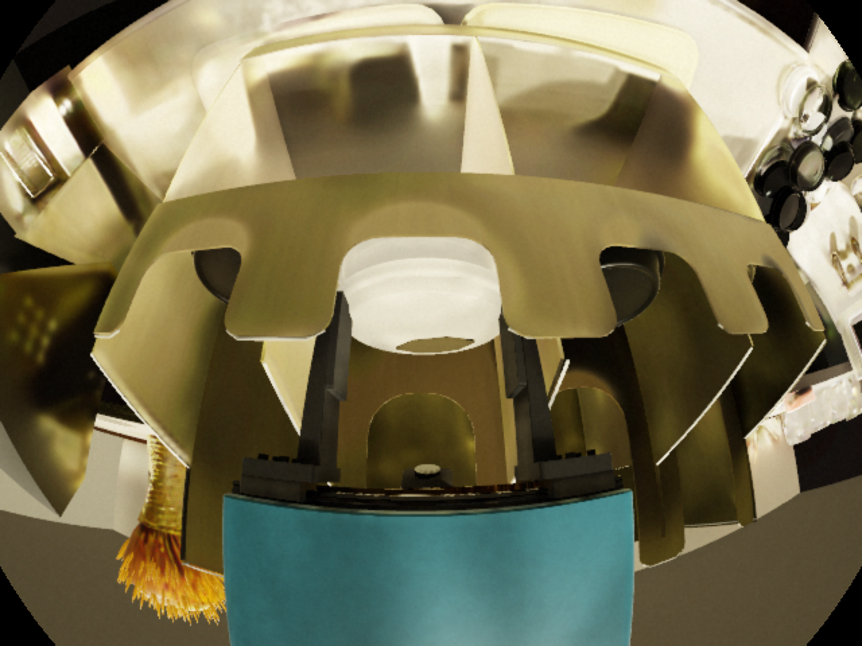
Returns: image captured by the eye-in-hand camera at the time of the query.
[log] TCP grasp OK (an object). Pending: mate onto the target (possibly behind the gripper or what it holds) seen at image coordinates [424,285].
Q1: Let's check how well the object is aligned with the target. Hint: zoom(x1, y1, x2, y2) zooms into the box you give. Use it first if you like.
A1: zoom(290, 200, 550, 460)
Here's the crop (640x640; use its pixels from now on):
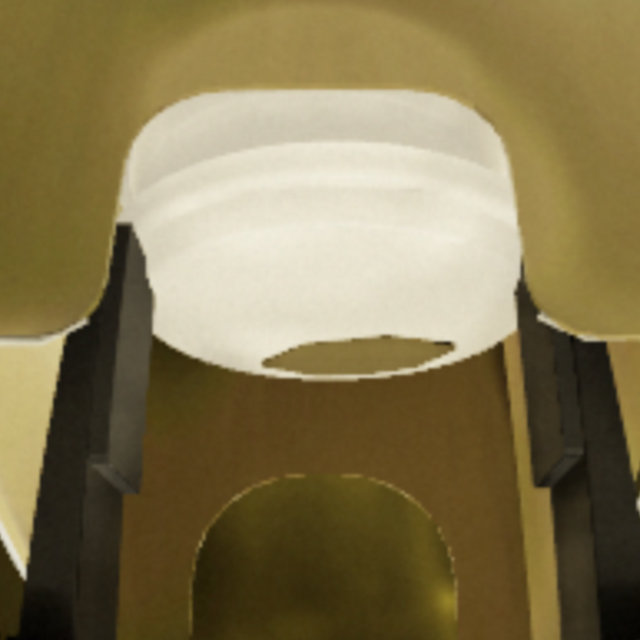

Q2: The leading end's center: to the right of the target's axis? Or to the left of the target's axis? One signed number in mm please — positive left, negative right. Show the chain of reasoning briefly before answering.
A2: Leading end at (333, 265), target at (331, 209)
Gap along the axis ≈ 11.7 mm
Pushed straight on, it lands at (333, 218)
Its miss has a component of 1.5 px right
Scale that way ≈ 4.77 px/mm
Offset = 1.5 / 4.77 = 0.3 mm
Final answer: -0.3

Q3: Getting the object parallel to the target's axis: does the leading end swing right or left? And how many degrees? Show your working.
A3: Leading end at (333, 265)
10 mm back along its center line: (334, 310)
If it were straight, that would be at (334, 308)
The difference has a component of 0.1 px right
At about 5.04 px/mm, that's 0.1 / 5.04 = 0.0 mm
Its back end leans asin(0.0 / 10) = 0° that way
Final answer: 0 deg

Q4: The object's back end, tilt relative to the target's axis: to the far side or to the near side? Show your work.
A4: Leading end at (333, 265)
10 mm back along its center line: (334, 310)
If it were straight, that would be at (334, 308)
The difference has a component of 2.8 px to the far side
At about 2.46 px/mm, that's 2.8 / 2.46 = 1.1 mm
Its back end leans asin(1.1 / 10) = 6° that way, so its leading end points to the near side
Final answer: Far side

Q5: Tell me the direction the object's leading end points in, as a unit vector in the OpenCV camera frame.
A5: [-0.02, -0.92, 0.39]

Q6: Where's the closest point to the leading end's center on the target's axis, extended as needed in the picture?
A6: (332, 256)

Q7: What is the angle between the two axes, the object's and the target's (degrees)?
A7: 7 deg
